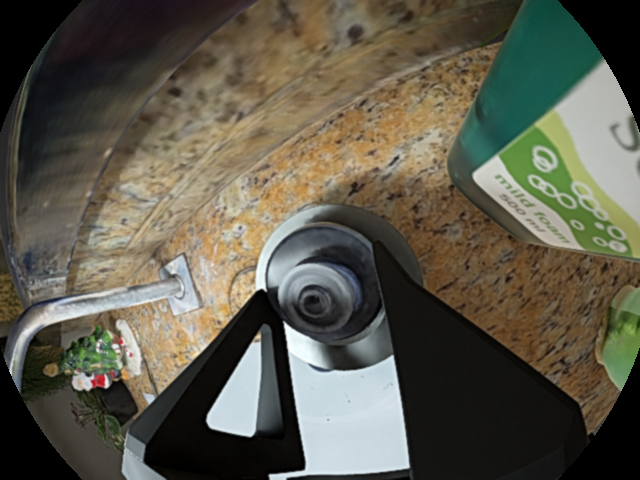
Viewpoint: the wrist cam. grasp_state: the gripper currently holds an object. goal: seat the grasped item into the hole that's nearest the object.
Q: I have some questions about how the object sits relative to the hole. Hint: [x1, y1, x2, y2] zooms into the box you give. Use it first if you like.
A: [200, 180, 460, 440]
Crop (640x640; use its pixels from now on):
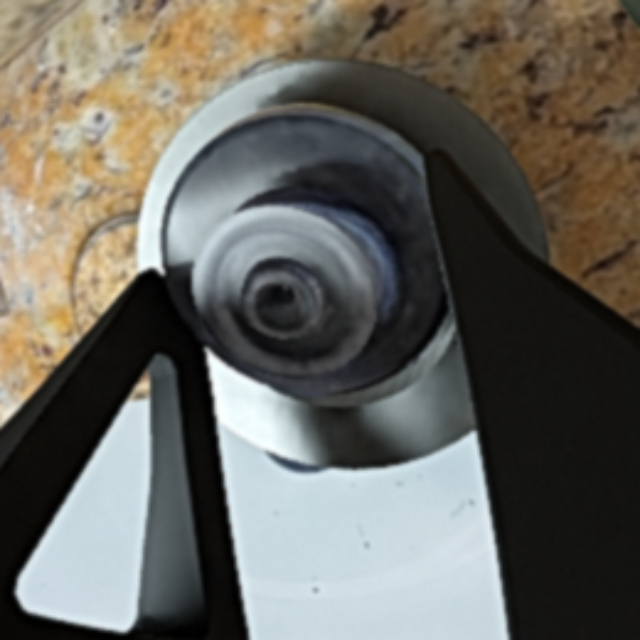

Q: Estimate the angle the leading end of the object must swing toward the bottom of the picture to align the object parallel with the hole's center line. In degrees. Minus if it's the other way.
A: 8.2

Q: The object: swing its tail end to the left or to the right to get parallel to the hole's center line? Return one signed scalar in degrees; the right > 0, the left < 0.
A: -4.4

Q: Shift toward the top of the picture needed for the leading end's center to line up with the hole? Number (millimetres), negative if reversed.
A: -7

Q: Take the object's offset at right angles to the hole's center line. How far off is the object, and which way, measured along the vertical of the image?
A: 7 mm toward the top

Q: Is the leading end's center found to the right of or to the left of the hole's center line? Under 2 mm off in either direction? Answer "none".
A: none

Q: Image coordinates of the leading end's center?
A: (308, 254)

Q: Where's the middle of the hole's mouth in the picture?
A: (323, 283)

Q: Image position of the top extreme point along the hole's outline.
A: (323, 143)

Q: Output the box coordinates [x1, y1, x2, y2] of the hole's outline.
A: [198, 144, 463, 407]

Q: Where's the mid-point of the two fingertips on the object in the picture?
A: (295, 241)

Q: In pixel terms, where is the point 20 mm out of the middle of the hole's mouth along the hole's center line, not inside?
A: (286, 318)

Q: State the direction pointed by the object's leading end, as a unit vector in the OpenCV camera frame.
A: [0.24, -0.19, 0.95]

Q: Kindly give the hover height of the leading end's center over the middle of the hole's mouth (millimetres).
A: 8 mm

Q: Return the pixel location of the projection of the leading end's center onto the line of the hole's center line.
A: (310, 295)

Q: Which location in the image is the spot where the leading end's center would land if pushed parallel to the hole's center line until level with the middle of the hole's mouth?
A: (321, 244)

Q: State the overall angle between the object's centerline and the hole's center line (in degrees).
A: 9.3°
